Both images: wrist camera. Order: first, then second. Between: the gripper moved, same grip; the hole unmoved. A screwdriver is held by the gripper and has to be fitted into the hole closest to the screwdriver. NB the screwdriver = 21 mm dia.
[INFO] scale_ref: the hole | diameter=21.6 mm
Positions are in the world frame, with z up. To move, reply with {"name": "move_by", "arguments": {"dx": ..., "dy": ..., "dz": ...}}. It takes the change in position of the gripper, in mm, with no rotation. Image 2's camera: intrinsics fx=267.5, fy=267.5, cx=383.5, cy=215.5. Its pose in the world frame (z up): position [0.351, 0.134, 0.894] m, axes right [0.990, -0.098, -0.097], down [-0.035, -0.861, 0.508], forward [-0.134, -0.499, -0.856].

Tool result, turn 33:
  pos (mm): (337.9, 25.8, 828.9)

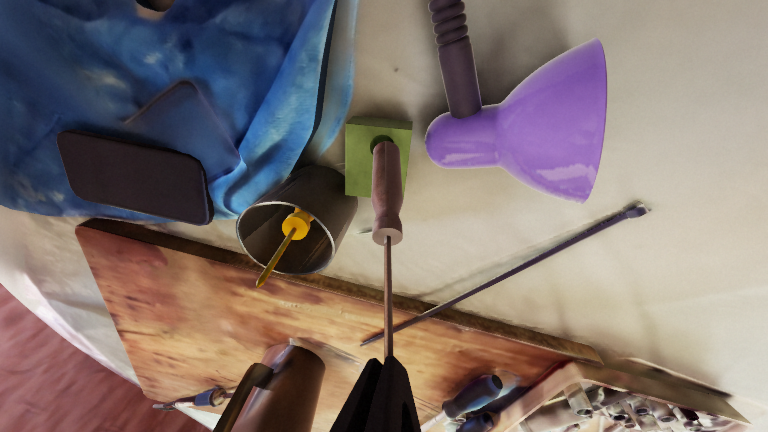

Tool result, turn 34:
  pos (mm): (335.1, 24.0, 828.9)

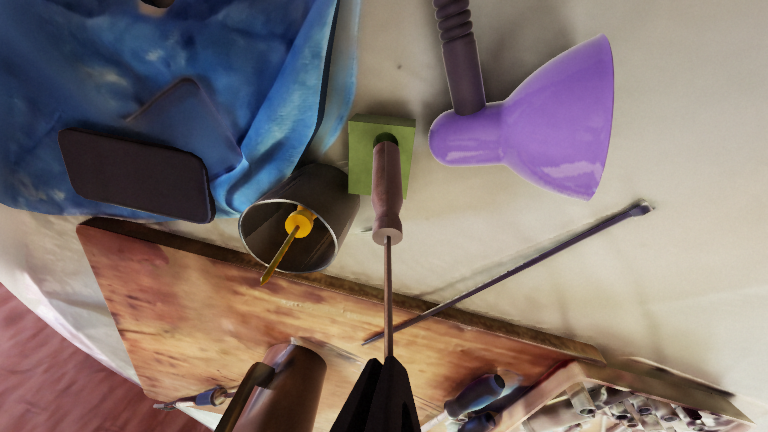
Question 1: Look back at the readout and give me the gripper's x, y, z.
(335.1, 24.0, 828.9)
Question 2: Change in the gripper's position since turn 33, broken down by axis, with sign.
(-2.8, -1.8, 0.0)
